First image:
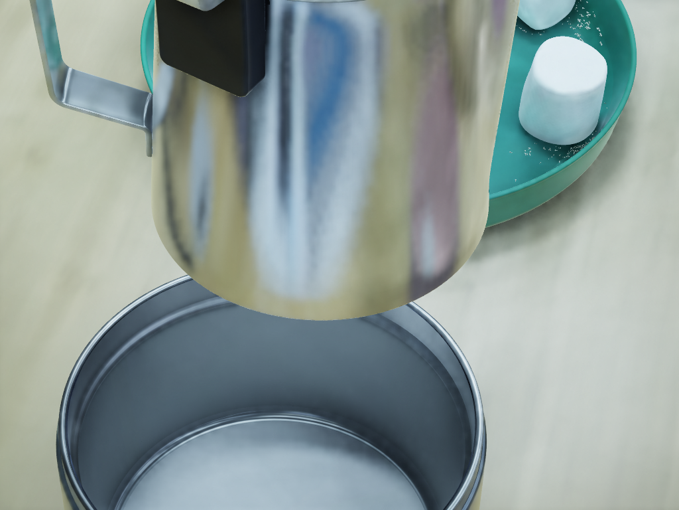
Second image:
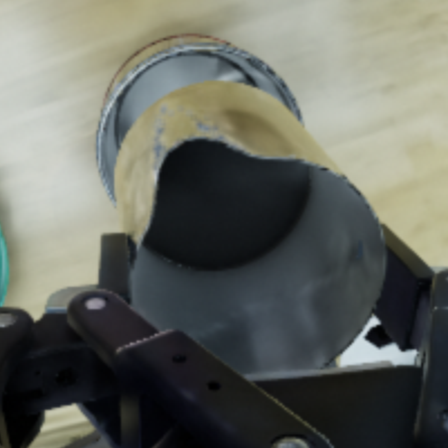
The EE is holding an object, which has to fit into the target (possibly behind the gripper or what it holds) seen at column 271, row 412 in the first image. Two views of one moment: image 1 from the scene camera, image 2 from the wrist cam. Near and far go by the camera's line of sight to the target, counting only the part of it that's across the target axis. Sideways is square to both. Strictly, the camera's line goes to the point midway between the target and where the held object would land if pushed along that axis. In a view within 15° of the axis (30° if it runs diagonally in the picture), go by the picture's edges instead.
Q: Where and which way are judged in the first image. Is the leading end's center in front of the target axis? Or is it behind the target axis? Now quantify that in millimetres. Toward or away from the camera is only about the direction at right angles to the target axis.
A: in front, 1.0 mm
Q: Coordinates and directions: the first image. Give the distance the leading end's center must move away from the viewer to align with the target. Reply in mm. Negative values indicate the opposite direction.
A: 1.0
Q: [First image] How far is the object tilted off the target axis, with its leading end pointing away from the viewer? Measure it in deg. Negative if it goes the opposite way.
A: 0
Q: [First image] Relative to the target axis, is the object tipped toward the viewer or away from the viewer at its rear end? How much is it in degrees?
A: 0°
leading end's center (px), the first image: (320, 197)
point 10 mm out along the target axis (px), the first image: (271, 388)
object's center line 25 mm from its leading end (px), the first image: (321, 117)
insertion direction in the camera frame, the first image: [-0.02, 0.70, 0.72]
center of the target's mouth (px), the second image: (204, 152)
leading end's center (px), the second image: (216, 181)
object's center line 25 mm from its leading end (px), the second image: (226, 203)
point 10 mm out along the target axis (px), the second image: (206, 158)
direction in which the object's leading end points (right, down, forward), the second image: [0.00, -0.30, 0.95]
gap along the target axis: 80.8 mm
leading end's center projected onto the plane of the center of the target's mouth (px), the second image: (193, 133)
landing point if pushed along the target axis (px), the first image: (317, 415)
